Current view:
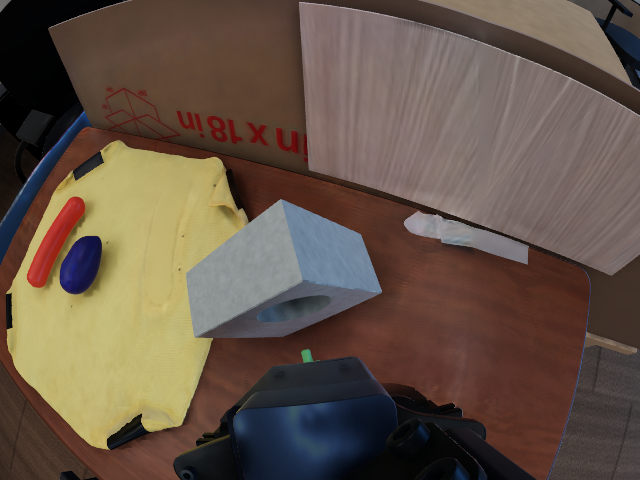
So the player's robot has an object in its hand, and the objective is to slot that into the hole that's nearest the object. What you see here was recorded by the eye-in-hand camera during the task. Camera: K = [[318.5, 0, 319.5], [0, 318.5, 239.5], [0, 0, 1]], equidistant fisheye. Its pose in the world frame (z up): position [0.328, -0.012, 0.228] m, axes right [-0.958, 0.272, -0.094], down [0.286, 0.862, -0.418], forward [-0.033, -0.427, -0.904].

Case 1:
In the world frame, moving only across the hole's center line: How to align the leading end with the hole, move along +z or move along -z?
-z
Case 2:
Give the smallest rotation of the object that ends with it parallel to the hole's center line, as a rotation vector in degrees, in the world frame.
[-6, 0, 0]
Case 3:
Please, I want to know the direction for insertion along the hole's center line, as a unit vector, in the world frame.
[0.00, -1.00, 0.00]
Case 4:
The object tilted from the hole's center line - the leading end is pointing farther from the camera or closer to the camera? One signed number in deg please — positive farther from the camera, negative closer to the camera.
6.1
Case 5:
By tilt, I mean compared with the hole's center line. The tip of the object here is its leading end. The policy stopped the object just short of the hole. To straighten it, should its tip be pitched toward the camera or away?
Its tip should be pitched toward the camera.
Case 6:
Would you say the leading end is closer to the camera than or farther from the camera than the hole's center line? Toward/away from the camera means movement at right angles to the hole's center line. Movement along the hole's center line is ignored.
Closer
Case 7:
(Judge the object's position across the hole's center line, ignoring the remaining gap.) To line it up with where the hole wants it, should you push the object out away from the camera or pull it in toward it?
Push out
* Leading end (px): [305, 350]
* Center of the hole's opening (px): [294, 310]
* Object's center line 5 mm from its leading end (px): [307, 359]
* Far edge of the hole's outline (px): [296, 318]
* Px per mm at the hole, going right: 1.9
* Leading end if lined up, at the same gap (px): [306, 352]
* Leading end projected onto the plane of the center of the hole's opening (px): [293, 306]
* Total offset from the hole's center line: 9 mm
